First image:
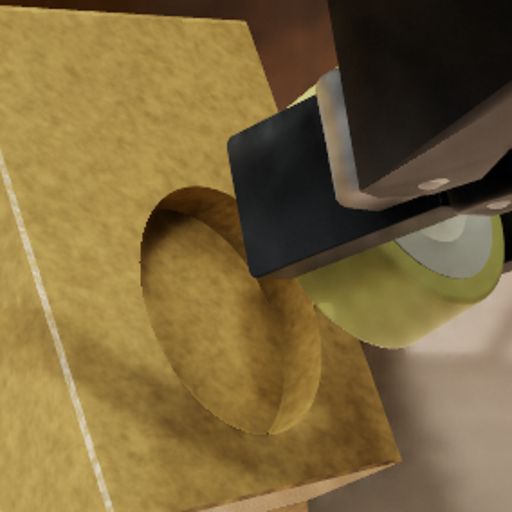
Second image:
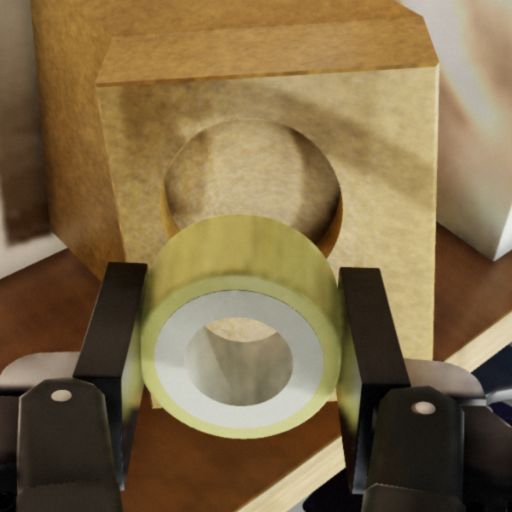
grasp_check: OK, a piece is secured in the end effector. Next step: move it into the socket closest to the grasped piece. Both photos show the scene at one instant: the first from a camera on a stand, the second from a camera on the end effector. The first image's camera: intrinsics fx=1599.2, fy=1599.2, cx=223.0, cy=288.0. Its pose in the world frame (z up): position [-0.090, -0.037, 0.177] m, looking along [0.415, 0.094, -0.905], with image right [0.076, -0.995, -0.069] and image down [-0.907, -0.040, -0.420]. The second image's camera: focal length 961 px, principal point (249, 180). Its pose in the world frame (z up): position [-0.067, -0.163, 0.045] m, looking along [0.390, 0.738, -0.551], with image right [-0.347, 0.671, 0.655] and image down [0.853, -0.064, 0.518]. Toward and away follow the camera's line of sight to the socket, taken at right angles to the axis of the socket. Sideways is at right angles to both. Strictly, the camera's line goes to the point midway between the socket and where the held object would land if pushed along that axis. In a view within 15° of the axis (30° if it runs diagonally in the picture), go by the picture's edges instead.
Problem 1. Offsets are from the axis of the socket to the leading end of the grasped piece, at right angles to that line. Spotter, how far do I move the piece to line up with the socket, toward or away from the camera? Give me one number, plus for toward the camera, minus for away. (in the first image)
+1.8 mm
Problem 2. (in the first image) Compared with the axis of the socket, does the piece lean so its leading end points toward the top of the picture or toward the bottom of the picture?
Down
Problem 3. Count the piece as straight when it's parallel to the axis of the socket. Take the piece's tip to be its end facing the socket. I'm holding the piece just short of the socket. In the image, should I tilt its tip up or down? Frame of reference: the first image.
Up
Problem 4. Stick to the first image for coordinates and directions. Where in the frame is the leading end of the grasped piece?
(346, 229)
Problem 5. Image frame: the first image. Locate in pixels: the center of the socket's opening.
(234, 307)
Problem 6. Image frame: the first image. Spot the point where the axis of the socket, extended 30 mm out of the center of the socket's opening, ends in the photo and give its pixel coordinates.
(361, 236)
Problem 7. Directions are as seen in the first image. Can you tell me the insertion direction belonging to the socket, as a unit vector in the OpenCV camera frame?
[-0.64, 0.37, 0.67]
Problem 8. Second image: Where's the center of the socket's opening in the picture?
(251, 211)
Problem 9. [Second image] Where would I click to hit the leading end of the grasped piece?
(242, 299)
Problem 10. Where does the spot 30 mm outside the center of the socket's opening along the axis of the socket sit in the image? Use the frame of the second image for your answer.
(247, 299)
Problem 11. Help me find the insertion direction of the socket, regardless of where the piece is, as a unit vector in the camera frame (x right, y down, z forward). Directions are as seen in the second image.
[0.03, -0.51, 0.86]
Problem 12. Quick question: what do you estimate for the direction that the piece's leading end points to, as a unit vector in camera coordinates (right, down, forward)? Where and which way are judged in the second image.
[0.02, -0.58, 0.82]
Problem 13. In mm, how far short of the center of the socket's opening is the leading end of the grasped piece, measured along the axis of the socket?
26.7 mm
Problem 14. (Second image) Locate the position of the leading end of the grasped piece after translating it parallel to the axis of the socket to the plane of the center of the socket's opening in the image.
(246, 222)
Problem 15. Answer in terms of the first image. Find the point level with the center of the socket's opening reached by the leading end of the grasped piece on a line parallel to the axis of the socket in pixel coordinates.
(233, 292)
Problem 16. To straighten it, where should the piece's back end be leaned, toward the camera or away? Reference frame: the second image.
It should be leaned toward the camera.
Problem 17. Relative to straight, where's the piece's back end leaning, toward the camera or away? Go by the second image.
It's leaning away from the camera.
